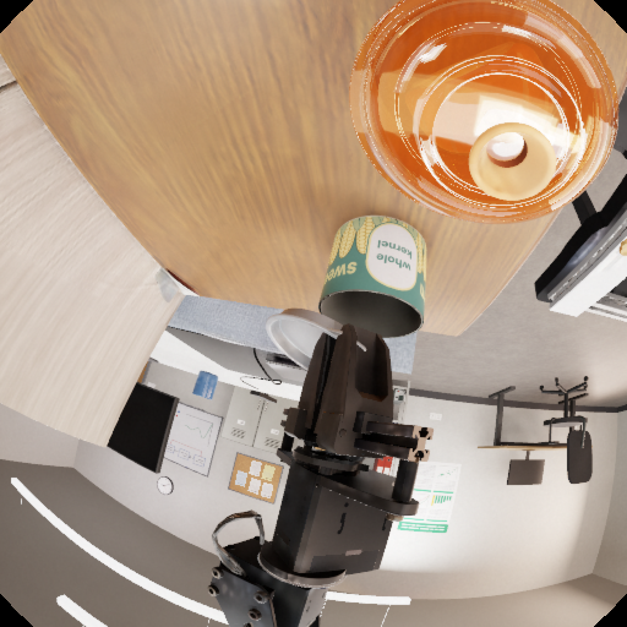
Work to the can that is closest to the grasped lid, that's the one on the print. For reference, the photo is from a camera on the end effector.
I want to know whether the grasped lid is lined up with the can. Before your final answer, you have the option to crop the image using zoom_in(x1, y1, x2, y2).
zoom_in(210, 140, 500, 430)
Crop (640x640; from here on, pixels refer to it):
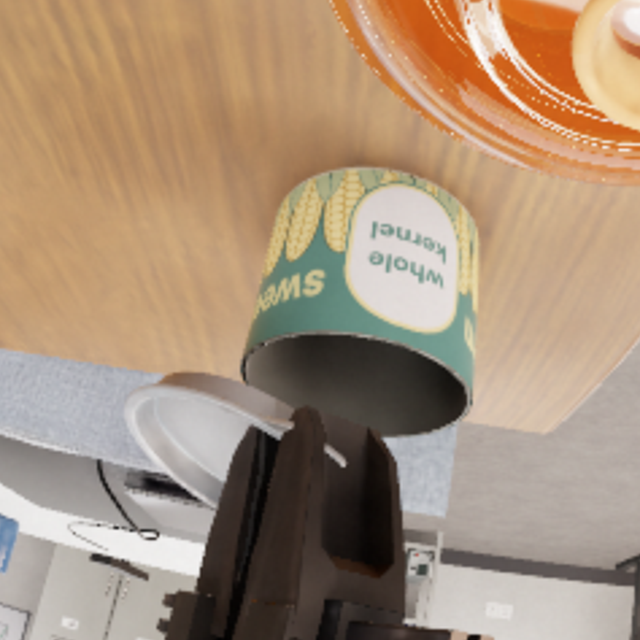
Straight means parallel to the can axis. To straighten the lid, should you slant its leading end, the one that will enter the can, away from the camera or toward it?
toward
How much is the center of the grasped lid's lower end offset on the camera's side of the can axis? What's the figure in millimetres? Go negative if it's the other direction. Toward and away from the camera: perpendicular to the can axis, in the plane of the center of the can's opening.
7.8
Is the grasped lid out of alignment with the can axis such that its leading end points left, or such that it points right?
Right
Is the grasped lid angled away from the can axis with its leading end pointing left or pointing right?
Right
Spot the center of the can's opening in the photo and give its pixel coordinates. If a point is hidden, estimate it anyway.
[355, 391]
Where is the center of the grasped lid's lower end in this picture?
[254, 449]
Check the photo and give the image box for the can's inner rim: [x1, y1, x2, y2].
[246, 333, 467, 434]
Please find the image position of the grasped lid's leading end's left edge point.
[153, 401]
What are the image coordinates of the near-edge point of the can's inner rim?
[373, 337]
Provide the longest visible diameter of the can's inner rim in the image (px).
224 px
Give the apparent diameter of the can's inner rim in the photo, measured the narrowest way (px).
95 px
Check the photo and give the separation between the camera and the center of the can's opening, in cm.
17.7 cm
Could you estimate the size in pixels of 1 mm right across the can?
3.6
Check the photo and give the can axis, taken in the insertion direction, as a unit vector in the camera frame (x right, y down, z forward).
[0.22, -0.89, 0.39]
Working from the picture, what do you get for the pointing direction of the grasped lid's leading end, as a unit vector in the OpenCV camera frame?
[0.47, -0.76, 0.46]
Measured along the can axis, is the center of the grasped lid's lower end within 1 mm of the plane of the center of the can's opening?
No
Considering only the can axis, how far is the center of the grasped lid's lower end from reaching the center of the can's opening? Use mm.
24.3 mm
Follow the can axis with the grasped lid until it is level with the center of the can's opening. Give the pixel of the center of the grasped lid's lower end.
[273, 363]
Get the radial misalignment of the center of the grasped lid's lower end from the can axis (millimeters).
24.4 mm
